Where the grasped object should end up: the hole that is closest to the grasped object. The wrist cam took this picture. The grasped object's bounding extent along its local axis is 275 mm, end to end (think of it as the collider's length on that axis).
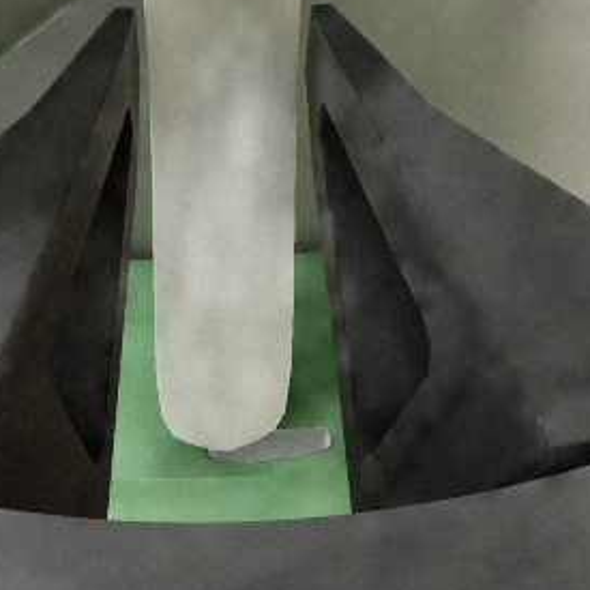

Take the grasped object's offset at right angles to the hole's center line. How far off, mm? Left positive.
10.1 mm
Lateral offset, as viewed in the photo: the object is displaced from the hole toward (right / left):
Left
